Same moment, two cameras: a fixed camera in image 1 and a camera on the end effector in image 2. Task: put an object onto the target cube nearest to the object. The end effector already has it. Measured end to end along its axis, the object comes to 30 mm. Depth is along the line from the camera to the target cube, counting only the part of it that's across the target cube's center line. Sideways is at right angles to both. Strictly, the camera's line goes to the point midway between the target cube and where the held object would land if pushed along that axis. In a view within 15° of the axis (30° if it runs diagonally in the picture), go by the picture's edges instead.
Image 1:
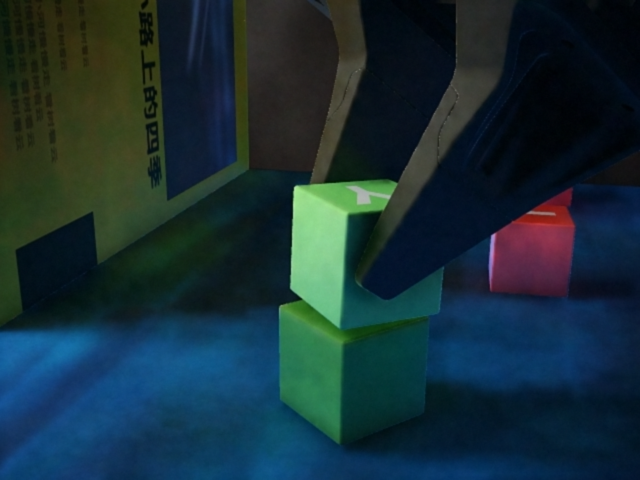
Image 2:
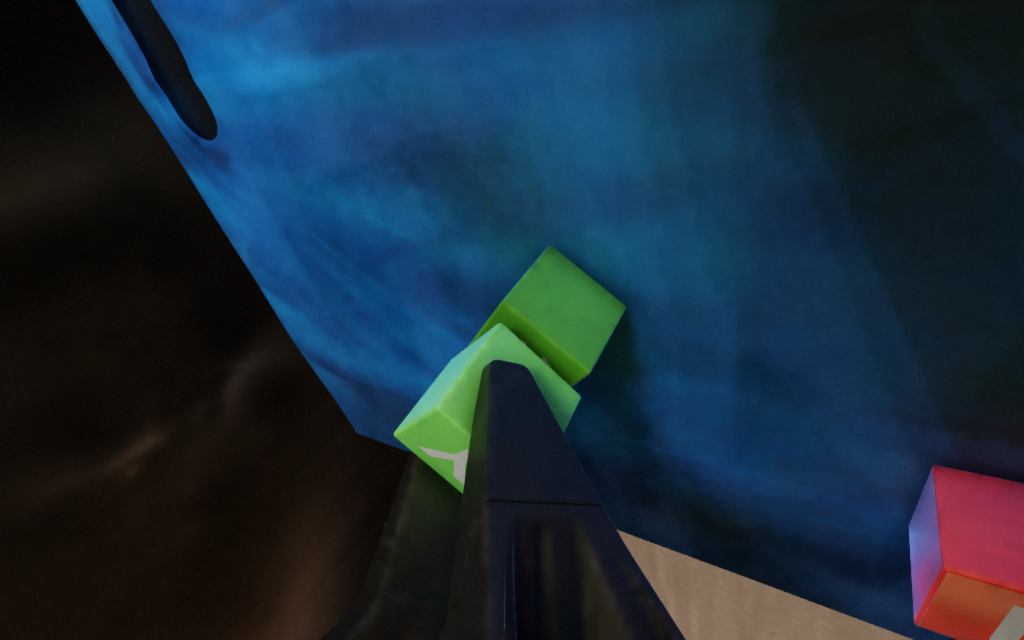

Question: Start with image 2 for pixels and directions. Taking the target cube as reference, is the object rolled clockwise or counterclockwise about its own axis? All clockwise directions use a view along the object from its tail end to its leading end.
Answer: clockwise

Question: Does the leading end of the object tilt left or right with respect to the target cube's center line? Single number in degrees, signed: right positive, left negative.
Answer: -2

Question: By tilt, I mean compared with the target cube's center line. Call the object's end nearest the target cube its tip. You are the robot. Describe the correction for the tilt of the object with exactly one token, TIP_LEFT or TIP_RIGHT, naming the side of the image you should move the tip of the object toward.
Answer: TIP_RIGHT

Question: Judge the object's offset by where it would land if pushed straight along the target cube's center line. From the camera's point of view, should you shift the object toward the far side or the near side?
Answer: The near side

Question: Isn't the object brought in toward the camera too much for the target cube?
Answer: No
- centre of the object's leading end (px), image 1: (362, 301)
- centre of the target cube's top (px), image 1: (353, 310)
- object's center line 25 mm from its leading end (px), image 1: (368, 212)
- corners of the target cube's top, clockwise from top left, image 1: (277, 304), (362, 282), (431, 315), (342, 343)
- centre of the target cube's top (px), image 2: (521, 362)
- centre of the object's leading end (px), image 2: (513, 376)
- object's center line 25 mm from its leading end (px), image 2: (467, 446)
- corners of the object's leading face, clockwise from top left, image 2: (451, 358), (501, 320), (583, 396), (522, 421)
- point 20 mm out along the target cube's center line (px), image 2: (485, 413)
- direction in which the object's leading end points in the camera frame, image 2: [0.46, -0.63, 0.63]
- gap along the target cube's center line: 3 mm
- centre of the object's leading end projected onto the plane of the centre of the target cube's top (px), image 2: (518, 368)
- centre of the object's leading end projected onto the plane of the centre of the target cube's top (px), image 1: (362, 313)
